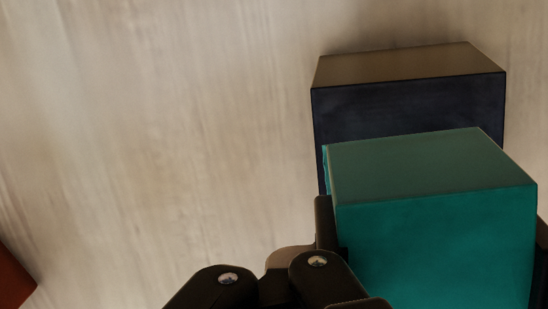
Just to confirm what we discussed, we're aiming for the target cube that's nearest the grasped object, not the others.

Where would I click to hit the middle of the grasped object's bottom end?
[402, 205]
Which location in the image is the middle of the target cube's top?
[408, 171]
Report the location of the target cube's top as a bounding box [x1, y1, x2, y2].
[308, 70, 508, 255]
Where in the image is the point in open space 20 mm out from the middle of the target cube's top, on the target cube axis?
[413, 192]
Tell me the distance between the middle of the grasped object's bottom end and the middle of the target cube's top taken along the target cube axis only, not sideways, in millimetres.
37.1
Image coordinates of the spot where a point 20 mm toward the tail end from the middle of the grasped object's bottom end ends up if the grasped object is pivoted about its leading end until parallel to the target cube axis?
[408, 236]
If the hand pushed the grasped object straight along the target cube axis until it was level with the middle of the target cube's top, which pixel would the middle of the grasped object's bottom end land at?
[393, 163]
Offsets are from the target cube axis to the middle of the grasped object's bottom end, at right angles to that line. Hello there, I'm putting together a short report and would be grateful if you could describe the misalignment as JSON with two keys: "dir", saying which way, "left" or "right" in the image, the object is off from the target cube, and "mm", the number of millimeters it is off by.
{"dir": "left", "mm": 4.4}
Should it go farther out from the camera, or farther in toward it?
Farther out from the camera, 4.2 mm.
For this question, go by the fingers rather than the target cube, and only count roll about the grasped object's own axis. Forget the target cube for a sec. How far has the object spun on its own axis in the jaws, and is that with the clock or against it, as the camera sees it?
5 degrees against the clock
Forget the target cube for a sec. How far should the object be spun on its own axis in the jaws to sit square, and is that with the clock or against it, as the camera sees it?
5 degrees with the clock
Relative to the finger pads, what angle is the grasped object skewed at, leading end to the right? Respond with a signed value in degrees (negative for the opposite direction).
0
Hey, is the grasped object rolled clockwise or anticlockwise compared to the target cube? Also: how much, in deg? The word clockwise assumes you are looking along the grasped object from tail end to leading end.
1° anticlockwise
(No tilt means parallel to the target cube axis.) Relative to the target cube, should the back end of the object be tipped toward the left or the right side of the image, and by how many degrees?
Toward the left side, 5 degrees
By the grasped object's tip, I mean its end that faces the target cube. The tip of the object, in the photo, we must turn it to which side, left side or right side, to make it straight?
right
